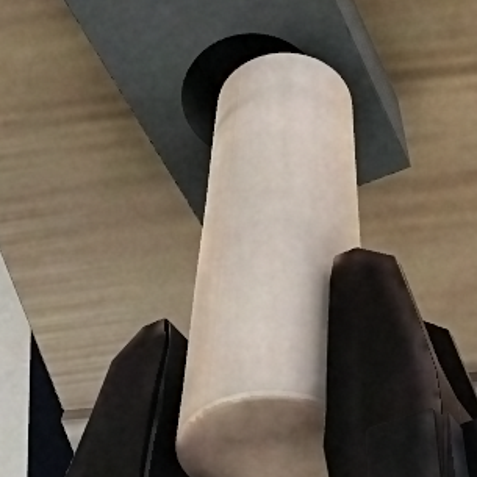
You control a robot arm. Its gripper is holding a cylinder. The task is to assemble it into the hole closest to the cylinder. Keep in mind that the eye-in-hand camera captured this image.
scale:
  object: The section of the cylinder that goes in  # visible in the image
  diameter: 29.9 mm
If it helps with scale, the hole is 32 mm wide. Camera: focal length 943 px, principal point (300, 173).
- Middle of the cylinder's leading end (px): (284, 106)
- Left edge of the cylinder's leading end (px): (217, 102)
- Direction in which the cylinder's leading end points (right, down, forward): [0.02, -0.64, 0.77]
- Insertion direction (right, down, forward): [0.00, -0.52, 0.85]
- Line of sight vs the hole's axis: 27.0°
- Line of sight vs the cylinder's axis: 36.1°
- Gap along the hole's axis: 3.0 mm
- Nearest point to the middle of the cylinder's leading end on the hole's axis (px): (252, 105)
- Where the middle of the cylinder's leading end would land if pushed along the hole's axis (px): (285, 100)

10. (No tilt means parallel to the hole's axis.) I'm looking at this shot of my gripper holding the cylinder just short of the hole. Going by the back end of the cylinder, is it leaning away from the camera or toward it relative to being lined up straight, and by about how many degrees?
Away from the camera, 8.8°

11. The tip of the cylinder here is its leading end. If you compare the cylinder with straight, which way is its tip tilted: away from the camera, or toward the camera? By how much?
Toward the camera, 8.8 degrees
